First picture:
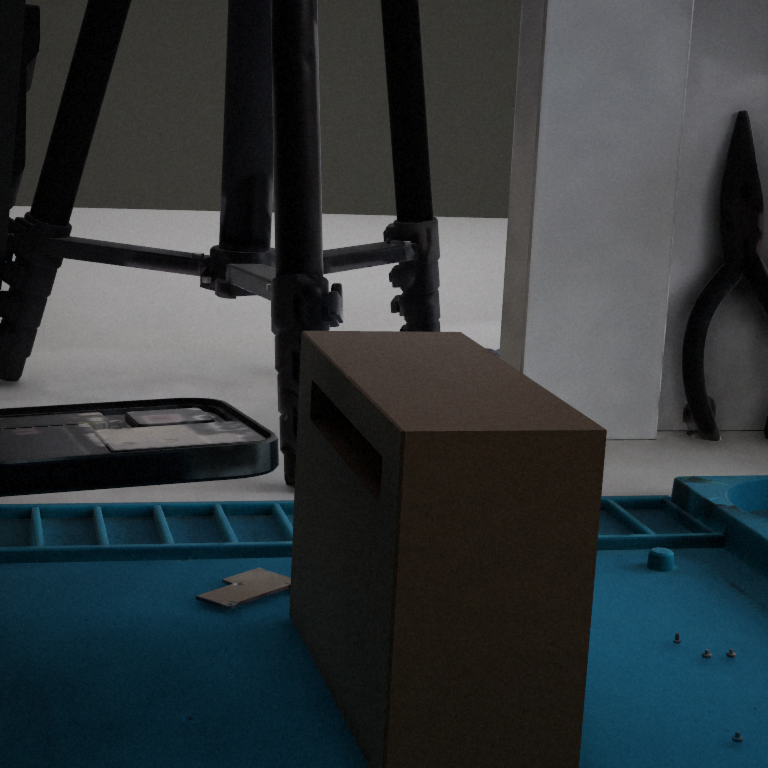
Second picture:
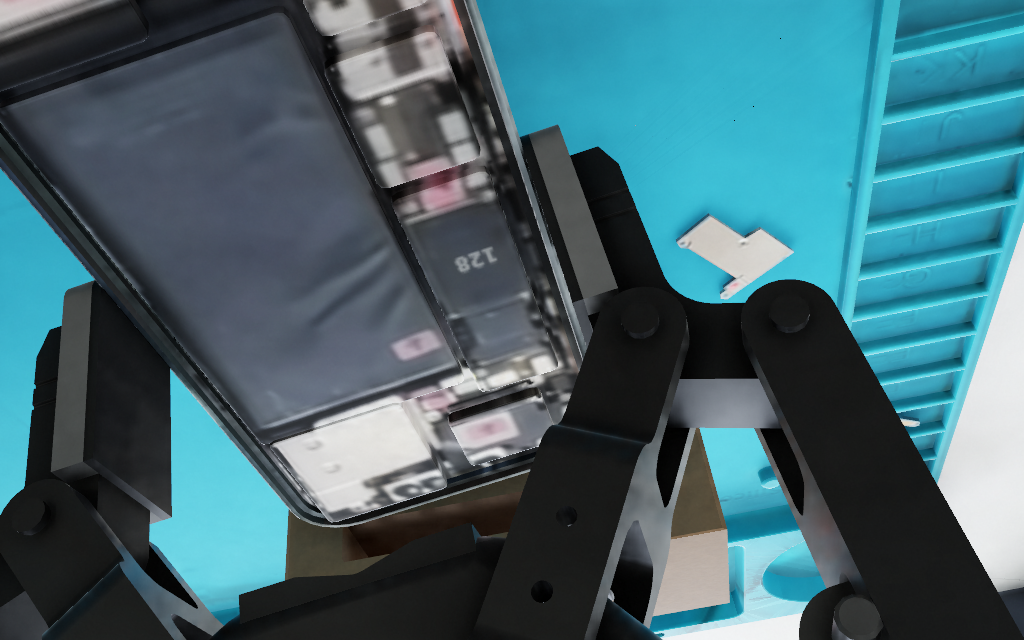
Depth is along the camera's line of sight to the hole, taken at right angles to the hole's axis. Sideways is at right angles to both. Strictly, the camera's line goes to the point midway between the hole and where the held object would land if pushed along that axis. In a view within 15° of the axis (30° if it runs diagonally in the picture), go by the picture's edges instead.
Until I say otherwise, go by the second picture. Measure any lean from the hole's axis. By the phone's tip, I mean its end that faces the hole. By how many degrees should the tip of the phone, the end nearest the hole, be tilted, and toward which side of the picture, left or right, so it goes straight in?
3° to the left

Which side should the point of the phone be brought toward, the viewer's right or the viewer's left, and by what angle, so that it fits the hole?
The viewer's left, 3°

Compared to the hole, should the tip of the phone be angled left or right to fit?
Left.

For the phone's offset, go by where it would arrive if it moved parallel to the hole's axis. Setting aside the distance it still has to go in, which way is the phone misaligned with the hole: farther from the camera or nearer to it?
Nearer

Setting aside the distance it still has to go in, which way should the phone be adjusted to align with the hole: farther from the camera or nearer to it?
Farther

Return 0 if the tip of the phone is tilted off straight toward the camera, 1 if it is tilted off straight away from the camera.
0

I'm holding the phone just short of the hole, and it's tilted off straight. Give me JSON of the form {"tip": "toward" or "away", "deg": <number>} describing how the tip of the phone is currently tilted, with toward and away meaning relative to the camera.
{"tip": "toward", "deg": 4}

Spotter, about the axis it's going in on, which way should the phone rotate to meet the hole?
Clockwise

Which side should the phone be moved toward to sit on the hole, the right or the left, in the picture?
right
